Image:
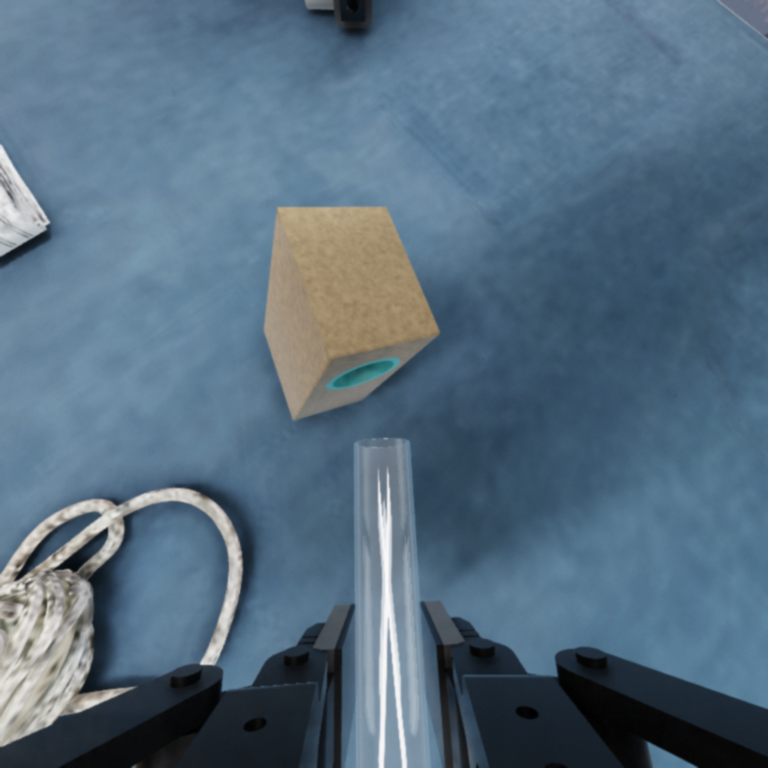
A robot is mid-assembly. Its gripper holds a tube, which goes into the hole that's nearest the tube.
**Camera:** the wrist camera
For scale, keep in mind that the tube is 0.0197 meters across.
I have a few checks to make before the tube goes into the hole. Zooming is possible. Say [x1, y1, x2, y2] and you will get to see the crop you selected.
[170, 280, 590, 700]
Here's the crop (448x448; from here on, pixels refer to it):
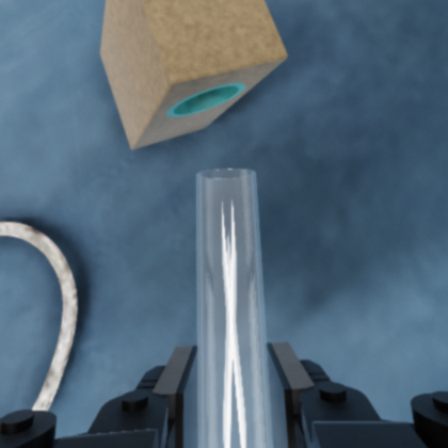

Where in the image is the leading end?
(226, 173)

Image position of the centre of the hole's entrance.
(206, 101)

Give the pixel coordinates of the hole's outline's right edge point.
(238, 89)

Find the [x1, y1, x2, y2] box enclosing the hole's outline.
[173, 86, 238, 114]

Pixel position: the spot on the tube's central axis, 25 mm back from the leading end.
(228, 254)

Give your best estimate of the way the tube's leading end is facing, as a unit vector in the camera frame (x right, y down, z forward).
[-0.04, -0.94, 0.34]

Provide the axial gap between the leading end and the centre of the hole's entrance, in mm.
22.4

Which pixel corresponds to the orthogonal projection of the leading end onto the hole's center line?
(232, 170)

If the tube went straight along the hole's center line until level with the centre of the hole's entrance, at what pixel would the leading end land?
(203, 111)

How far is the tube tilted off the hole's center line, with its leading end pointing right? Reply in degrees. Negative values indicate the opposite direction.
+18

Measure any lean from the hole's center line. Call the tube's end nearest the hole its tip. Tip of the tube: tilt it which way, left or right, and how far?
18° to the left

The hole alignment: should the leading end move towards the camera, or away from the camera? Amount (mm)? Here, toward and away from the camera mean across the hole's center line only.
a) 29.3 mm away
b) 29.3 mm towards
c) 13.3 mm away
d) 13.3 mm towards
d

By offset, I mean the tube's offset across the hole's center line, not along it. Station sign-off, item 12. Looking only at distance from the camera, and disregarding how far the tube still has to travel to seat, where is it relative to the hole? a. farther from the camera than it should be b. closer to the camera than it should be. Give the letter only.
a

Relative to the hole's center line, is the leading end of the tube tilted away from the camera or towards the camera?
Away
